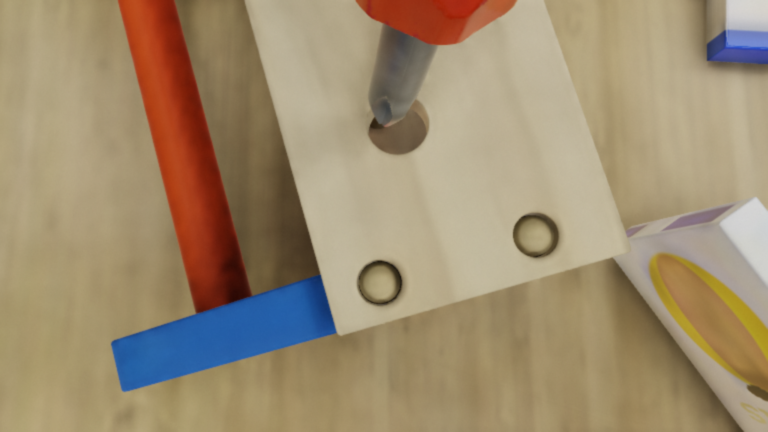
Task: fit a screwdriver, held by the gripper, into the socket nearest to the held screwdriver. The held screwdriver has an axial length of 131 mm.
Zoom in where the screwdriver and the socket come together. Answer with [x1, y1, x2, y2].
[300, 50, 440, 190]
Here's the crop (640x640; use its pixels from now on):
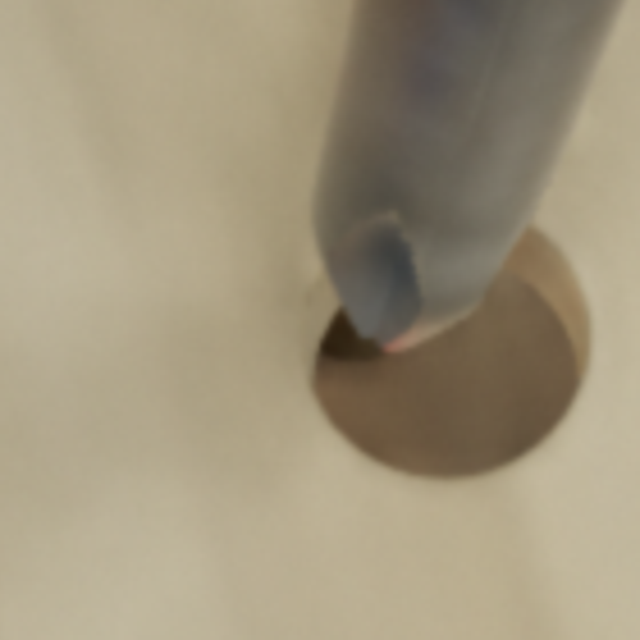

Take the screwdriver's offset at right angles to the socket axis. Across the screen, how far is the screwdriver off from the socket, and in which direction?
2.8 mm to the left

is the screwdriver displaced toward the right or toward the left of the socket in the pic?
toward the left

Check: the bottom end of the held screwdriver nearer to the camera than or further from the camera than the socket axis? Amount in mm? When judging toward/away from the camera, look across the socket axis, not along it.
Further, 0.6 mm

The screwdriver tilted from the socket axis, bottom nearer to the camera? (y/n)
Yes

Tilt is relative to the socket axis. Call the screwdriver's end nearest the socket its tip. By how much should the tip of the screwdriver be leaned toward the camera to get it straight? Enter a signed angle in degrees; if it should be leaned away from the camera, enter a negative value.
-6.3°

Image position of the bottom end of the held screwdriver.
[390, 314]

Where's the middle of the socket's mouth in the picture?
[445, 336]

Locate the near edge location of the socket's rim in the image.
[451, 476]

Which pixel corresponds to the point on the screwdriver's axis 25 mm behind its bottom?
[464, 69]

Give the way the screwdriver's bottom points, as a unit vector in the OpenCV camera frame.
[-0.12, 0.23, 0.97]

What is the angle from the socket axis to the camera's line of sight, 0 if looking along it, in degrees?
16.4°

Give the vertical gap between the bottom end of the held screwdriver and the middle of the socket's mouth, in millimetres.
2.5 mm

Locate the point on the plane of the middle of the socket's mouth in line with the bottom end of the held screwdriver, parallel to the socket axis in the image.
[391, 328]

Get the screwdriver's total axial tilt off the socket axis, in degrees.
10.7°
